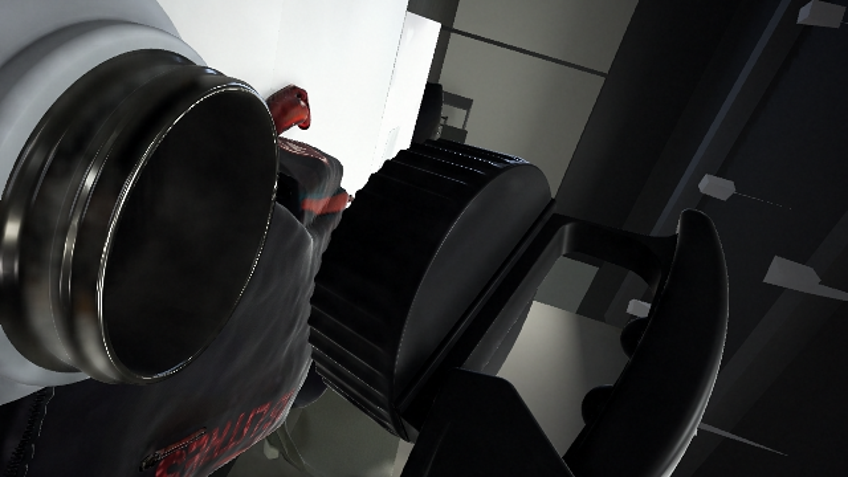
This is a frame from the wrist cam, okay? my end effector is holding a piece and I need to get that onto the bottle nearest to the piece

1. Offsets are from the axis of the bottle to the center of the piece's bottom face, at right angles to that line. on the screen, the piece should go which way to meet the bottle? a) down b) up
a
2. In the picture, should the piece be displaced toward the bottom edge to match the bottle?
Yes
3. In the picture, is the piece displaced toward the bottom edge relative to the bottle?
No
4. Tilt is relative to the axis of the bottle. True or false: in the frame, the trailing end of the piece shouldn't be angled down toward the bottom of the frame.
True
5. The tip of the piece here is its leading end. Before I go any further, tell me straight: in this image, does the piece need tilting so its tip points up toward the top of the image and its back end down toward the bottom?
No
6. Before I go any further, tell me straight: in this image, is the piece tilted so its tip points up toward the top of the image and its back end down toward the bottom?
Yes
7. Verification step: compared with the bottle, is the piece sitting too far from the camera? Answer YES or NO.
YES
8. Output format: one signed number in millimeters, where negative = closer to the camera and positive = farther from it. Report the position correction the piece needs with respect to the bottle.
-34
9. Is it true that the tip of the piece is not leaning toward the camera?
Yes
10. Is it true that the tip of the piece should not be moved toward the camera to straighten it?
No
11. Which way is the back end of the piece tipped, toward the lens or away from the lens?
Toward the lens
